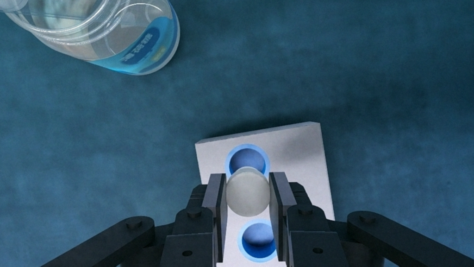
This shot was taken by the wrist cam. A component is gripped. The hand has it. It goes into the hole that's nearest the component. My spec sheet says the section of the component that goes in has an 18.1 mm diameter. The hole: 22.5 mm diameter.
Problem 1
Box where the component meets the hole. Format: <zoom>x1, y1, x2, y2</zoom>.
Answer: <zoom>190, 130, 290, 230</zoom>
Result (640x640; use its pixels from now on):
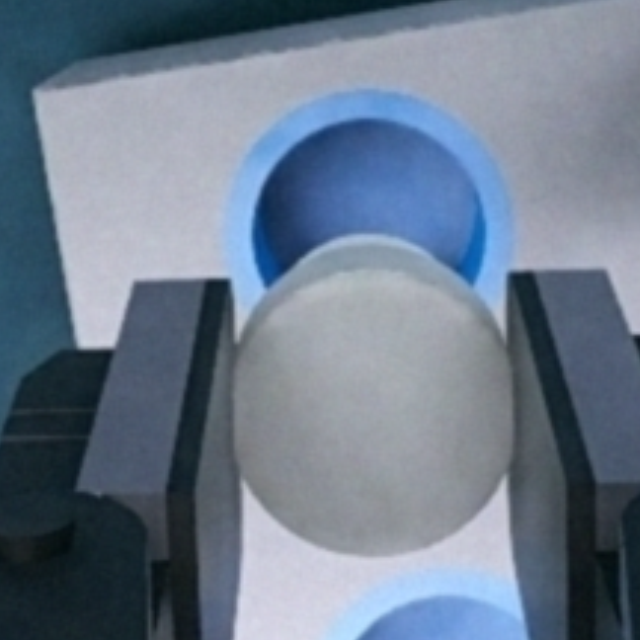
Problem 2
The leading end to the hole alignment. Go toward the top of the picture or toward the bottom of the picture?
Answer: Up
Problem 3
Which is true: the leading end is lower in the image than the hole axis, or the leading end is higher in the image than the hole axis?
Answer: Lower
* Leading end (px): (368, 330)
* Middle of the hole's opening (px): (368, 234)
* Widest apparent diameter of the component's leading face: 200 px
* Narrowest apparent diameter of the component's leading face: 197 px
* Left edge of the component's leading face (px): (268, 330)
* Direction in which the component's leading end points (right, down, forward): [0.02, -0.06, 1.00]
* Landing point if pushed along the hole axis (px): (366, 268)
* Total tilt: 0°
